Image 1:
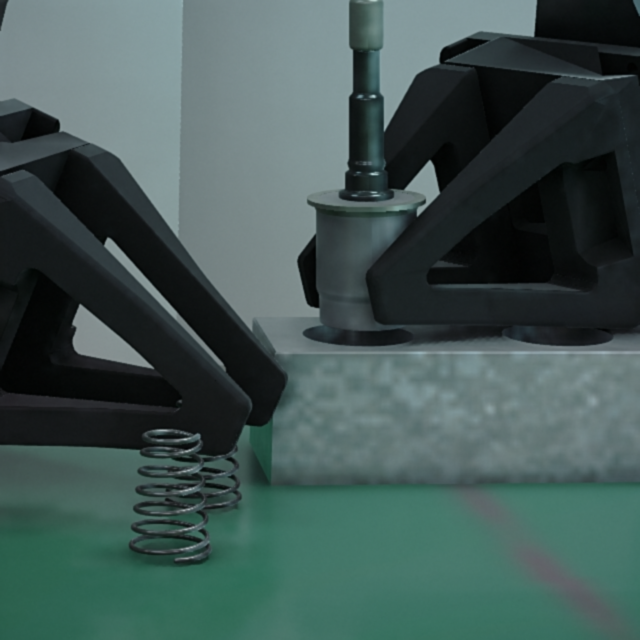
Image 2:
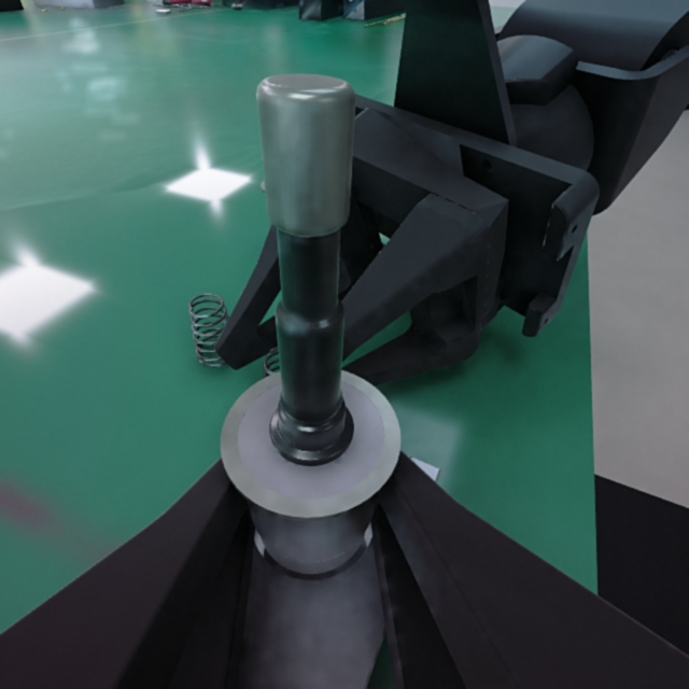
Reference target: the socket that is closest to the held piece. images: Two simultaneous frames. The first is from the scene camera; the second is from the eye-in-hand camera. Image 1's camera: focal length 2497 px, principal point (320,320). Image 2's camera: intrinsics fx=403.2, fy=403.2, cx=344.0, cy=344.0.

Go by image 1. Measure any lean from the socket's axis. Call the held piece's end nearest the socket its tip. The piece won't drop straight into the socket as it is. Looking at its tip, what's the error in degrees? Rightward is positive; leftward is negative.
+1.9°

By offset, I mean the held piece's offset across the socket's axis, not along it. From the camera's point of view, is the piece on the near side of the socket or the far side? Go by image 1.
The far side.

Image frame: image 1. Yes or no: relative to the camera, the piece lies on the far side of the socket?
Yes

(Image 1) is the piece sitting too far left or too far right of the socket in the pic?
too far right

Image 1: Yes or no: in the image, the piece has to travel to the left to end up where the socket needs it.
Yes

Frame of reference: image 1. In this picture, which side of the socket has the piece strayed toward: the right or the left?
It has strayed toward the right.
